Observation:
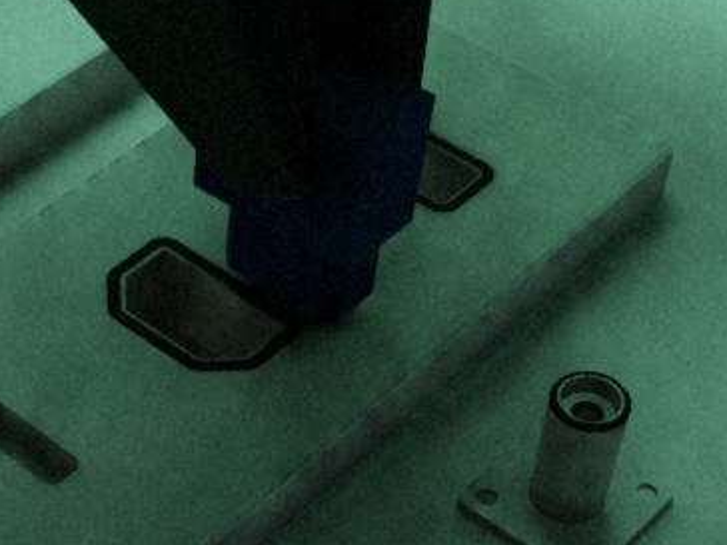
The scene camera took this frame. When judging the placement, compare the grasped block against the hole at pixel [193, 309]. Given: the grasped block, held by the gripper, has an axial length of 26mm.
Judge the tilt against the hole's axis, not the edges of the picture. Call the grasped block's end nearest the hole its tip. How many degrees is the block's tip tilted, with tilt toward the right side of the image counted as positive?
-4°
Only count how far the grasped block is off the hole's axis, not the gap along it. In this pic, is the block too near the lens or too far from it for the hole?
Too far
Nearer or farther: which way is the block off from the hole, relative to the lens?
Farther
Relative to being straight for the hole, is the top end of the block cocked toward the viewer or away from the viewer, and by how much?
Away from the viewer, 3°
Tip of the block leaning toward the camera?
Yes
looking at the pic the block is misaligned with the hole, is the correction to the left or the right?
to the left
